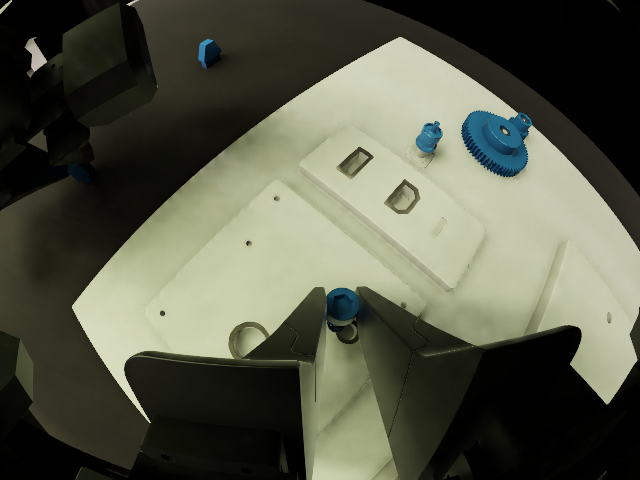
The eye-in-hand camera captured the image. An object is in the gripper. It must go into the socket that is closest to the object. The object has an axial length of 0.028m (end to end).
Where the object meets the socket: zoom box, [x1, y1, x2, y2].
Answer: [300, 270, 400, 370]
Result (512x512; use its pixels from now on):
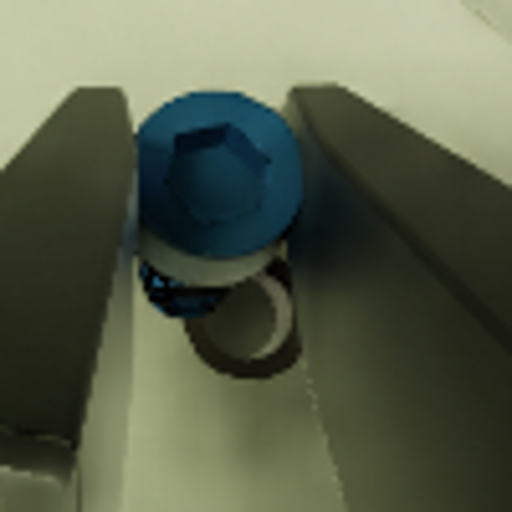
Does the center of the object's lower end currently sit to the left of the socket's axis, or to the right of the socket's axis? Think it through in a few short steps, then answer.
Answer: Leading end at [185, 274], socket at [248, 314]
Gap along the axis ≈ 12.3 mm
Pushed straight in, it lands at [171, 282]
Its miss has a component of 75.9 px left
Scale that way ≈ 10.31 px/mm
Offset = 75.9 / 10.31 = 7.4 mm
Answer: left
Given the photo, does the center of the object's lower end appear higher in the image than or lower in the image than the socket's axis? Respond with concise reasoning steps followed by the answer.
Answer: Leading end at [185, 274], socket at [248, 314]
Gap along the axis ≈ 12.3 mm
Pushed straight in, it lands at [171, 282]
Its miss has a component of 33.6 px toward the top of the picture
Scale that way ≈ 10.22 px/mm
Offset = 33.6 / 10.22 = 3.3 mm
Answer: higher
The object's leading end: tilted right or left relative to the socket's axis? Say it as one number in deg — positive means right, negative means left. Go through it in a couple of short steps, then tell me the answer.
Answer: Leading end at [185, 274]
20 mm back along its center line: [206, 206]
If it were straight, that would be at [212, 258]
The difference has a component of 5.0 px left
At about 13.23 px/mm, that's 5.0 / 13.23 = 0.4 mm
Its back end leans asin(0.4 / 20) = 1° that way, so its leading end points right
Answer: 1
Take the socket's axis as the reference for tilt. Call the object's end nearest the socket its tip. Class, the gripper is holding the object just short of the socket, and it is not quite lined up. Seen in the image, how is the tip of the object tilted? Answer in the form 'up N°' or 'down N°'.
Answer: down 12°
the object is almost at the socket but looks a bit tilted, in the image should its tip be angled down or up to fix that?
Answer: its tip should be angled up.
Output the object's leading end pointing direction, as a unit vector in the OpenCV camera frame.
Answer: [-0.03, 0.53, 0.85]
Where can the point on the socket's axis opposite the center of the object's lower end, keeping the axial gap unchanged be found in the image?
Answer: [268, 310]
